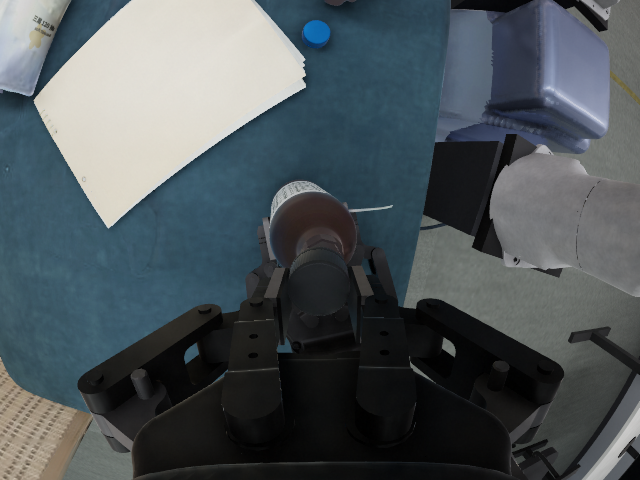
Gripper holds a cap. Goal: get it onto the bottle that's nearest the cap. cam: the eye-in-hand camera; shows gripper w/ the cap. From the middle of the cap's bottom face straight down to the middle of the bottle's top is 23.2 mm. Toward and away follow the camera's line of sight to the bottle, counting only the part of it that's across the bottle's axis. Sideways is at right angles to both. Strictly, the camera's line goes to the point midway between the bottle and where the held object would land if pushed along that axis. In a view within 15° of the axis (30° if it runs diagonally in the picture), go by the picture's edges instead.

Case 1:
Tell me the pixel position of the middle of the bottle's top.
(324, 258)
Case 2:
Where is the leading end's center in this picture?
(319, 273)
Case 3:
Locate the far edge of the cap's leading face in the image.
(329, 297)
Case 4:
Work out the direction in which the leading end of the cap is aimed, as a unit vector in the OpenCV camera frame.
[0.00, -0.32, 0.95]
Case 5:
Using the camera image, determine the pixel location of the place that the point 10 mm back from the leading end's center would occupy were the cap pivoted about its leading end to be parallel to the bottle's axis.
(322, 281)
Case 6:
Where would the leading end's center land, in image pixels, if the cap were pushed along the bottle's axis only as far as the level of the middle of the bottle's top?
(313, 259)
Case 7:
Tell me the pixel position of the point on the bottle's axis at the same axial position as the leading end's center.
(331, 272)
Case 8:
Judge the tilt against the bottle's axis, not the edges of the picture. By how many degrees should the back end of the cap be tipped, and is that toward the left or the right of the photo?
9°, toward the right.
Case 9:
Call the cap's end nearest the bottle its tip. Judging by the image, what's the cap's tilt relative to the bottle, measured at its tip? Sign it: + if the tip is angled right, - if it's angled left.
9°
